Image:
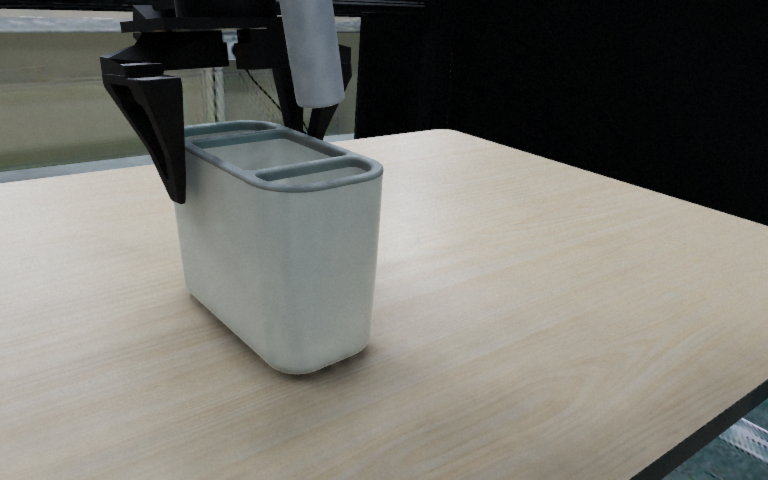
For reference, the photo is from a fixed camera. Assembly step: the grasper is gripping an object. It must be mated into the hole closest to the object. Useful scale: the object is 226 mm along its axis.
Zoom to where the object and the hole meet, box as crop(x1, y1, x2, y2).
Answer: crop(180, 0, 460, 280)
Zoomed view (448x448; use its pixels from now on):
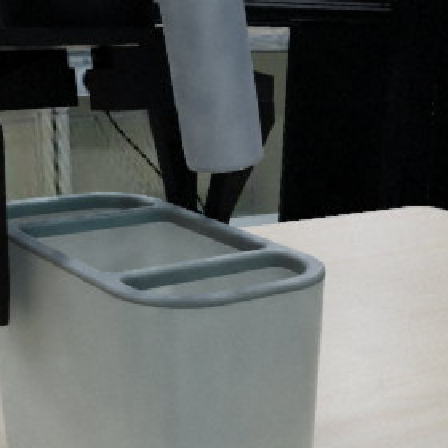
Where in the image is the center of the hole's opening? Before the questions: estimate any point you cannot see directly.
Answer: [226, 273]
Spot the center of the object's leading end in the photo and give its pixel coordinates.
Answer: [225, 163]
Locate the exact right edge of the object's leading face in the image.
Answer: [263, 159]
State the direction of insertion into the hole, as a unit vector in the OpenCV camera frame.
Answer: [-0.05, 0.92, 0.39]
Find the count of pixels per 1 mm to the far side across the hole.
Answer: 0.9
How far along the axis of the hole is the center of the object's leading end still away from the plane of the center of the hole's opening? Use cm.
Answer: 3.56 cm
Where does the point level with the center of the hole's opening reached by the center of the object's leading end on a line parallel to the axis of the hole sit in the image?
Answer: [224, 273]
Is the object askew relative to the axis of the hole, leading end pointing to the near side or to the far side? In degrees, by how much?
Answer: Far side, 3°
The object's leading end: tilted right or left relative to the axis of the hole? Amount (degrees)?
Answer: Right, 9°
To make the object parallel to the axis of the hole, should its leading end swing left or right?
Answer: Left
